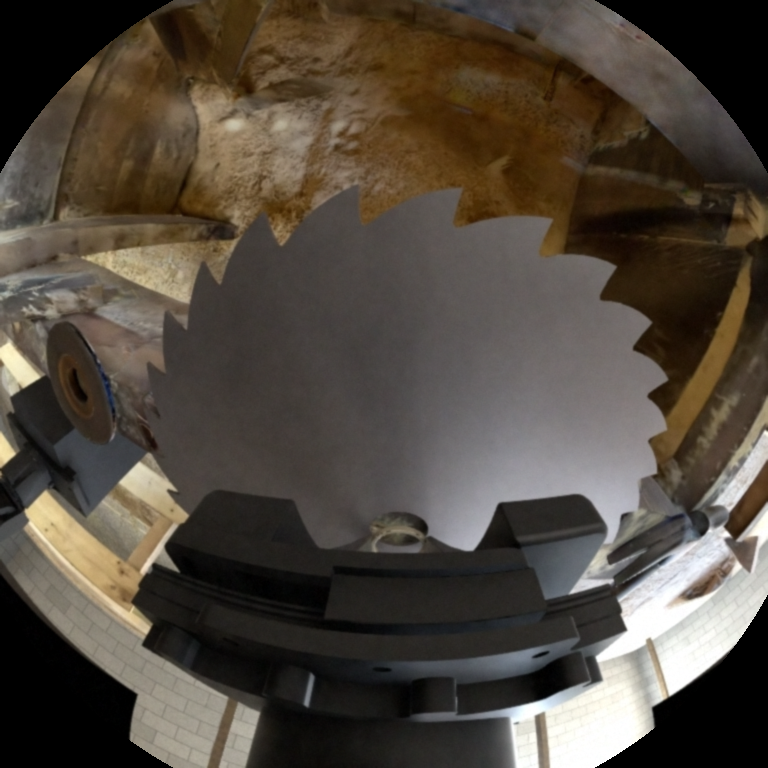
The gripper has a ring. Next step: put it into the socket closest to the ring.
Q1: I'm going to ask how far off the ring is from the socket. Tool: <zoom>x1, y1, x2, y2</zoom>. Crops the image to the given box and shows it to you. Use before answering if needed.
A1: <zoom>340, 490, 450, 600</zoom>
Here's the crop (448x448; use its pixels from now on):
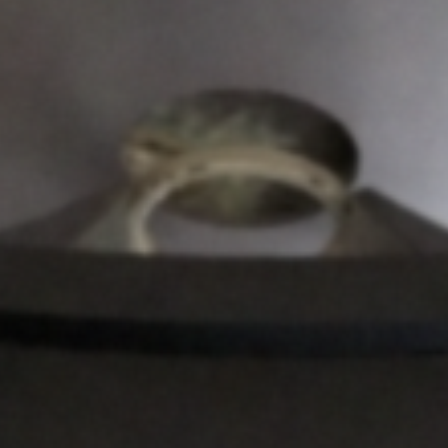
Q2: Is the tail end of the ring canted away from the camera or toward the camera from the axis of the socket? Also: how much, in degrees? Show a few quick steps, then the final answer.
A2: If it were straight, the ring would be seen about 55° from end-on
It's seen about 51° from end-on
Its tail end leans 55 - 51 = 4° toward the camera, so its leading end points away from the camera
Answer: Toward, 4°
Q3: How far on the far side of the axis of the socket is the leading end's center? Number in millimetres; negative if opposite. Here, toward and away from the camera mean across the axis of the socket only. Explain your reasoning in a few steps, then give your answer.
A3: Leading end at (239, 219), socket at (240, 164)
Gap along the axis ≈ 2.5 mm
Pushed straight in, it lands at (240, 205)
Its miss has a component of 40.9 px away from the camera
Scale that way ≈ 4.38 px/mm
Offset = 40.9 / 4.38 = 9.3 mm
Answer: 9.3
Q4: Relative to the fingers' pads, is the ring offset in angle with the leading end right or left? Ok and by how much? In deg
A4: Can't tell exactly from this view: probably between 25° left and 12° right. I'd look again from closer, or from another side.
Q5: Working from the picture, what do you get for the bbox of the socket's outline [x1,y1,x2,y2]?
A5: [121, 88, 360, 228]
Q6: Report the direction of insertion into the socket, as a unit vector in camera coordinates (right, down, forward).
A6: [0.08, -0.42, 0.90]
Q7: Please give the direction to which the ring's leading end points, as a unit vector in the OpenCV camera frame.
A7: [0.06, -0.35, 0.94]
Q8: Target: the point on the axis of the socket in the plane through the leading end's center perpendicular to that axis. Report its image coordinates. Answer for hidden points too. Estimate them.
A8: (239, 179)
